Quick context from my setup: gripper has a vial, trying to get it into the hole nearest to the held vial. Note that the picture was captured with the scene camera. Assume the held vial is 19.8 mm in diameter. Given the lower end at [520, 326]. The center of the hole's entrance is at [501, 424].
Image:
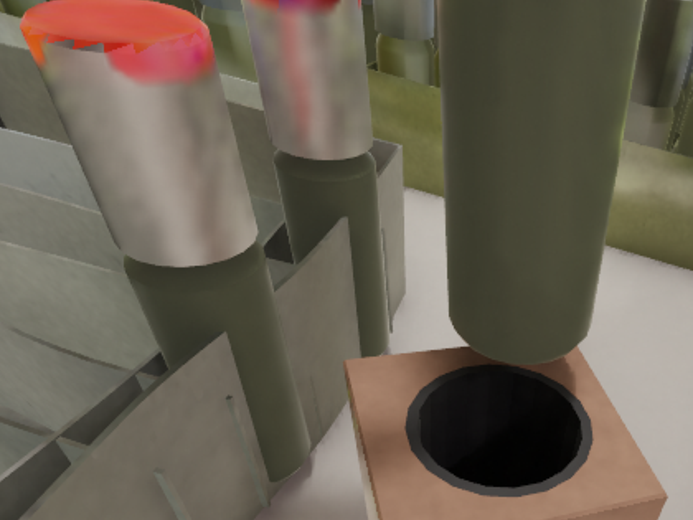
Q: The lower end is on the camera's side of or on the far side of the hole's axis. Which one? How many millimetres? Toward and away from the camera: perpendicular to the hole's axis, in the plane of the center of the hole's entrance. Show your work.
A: Lower end at [520, 326], hole at [501, 424]
Gap along the axis ≈ 9.2 mm
Pushed straight in, it lands at [514, 376]
Its miss has a component of 49.1 px away from the camera
Scale that way ≈ 4.55 px/mm
Offset = 49.1 / 4.55 = 10.8 mm
Answer: 10.8 mm to the far side

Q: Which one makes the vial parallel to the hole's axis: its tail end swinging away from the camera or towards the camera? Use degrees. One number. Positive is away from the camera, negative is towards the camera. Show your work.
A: If it were straight, the vial would be seen about 55° from end-on
It's seen about 56° from end-on
Its tail end leans 56 - 55 = 1° away from the camera, so its lower end points towards the camera
Answer: -1

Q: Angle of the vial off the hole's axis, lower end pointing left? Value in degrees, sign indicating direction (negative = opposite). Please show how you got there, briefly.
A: Lower end at [520, 326]
30 mm back along its center line: [535, 86]
If it were straight, that would be at [546, 89]
The difference has a component of 10.8 px left
At about 9.52 px/mm, that's 10.8 / 9.52 = 1.1 mm
Its tail end leans asin(1.1 / 30) = 2° that way, so its lower end points right
Answer: -2

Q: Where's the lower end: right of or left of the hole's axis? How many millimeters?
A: 1.2 mm right
